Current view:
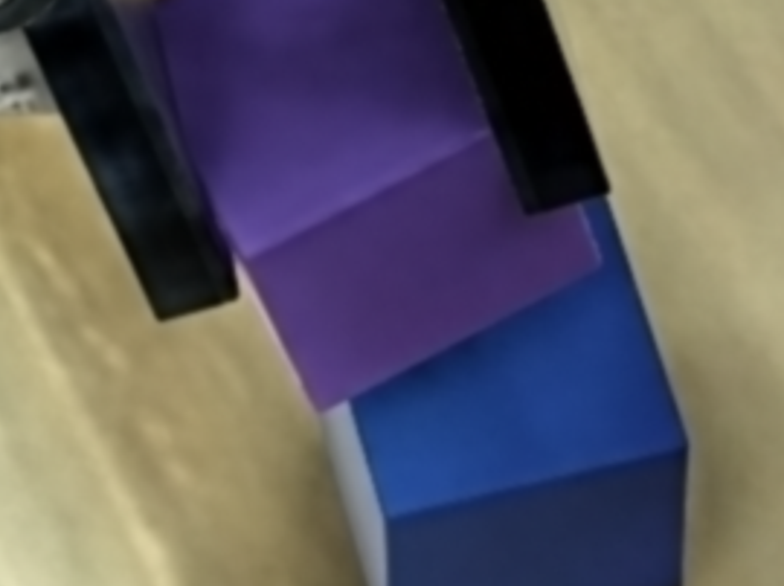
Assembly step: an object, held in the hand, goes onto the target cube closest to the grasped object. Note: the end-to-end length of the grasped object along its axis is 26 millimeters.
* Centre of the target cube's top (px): (497, 351)
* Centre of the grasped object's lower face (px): (395, 223)
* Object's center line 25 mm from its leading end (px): (324, 62)
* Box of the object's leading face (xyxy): [190, 34, 606, 419]
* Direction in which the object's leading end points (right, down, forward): [0.24, 0.50, 0.84]
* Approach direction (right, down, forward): [0.04, 0.53, 0.85]
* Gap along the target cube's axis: 14 mm
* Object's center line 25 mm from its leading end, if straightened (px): (388, 50)
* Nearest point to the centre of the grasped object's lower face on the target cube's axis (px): (496, 261)
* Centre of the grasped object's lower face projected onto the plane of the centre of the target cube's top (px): (398, 314)

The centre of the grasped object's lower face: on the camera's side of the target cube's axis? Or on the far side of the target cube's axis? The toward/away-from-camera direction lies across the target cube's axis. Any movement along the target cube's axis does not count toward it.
Far side

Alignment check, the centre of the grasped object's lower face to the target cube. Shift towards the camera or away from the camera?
Towards

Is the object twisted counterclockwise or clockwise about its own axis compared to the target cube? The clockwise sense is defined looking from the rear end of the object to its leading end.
Counterclockwise

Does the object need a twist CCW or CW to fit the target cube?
It needs a 10° twist CW.

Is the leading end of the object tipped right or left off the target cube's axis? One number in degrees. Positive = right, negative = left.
+11

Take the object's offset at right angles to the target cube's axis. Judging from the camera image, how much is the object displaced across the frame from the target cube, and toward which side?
8 mm toward the left

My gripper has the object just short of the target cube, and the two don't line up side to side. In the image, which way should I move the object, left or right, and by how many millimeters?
Right, 8 mm

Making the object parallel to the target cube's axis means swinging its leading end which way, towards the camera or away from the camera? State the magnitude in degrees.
Towards, 2°

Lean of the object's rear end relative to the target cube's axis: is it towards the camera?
Yes

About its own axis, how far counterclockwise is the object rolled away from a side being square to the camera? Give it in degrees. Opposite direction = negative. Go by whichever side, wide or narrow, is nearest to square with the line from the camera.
+5

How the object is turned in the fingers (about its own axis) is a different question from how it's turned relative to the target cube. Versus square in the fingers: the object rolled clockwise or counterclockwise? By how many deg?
Counterclockwise, 13°
